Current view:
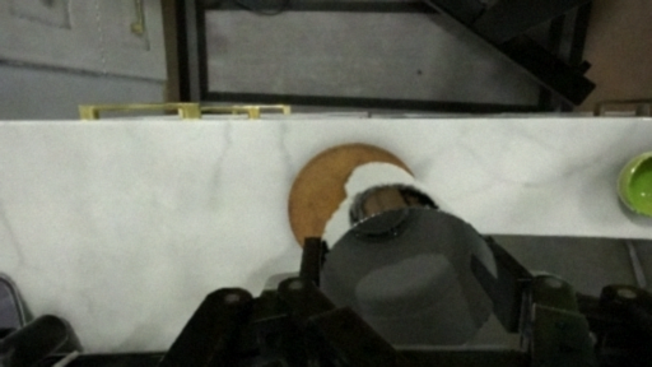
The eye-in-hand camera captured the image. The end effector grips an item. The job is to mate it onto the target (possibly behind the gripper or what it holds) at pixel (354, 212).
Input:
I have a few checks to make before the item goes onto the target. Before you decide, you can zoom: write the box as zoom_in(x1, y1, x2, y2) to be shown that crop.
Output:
zoom_in(220, 20, 530, 330)
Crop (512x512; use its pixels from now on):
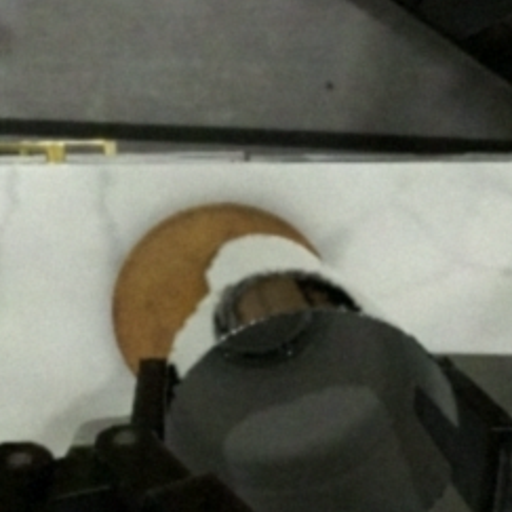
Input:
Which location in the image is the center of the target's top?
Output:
(221, 317)
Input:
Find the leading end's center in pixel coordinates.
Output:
(255, 301)
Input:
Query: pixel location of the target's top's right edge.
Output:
(336, 321)
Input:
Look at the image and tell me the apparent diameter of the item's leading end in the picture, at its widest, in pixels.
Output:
127 px
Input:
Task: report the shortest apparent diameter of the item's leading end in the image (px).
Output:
117 px
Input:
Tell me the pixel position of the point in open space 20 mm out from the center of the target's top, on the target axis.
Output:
(219, 330)
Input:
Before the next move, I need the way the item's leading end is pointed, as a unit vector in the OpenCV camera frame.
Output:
[0.00, -0.29, 0.96]
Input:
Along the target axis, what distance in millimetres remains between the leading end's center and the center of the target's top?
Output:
Hard to tell from this far: probably 13 to 41 mm. A closer look would help.
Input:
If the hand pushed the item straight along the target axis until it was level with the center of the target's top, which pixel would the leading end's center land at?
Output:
(254, 282)
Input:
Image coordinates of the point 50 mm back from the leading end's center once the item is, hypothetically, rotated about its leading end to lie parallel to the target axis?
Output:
(256, 342)
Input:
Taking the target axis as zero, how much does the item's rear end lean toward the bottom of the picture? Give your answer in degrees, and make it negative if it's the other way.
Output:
+6
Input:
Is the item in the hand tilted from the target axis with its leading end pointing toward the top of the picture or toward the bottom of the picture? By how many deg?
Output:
Up, 6 deg
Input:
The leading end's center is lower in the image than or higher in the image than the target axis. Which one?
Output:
Higher
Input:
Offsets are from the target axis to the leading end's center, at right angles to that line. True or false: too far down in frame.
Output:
False
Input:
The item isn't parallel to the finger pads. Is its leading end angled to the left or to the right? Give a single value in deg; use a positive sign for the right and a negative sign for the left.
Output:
+1
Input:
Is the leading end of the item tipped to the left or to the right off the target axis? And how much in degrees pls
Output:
Left, 7 deg
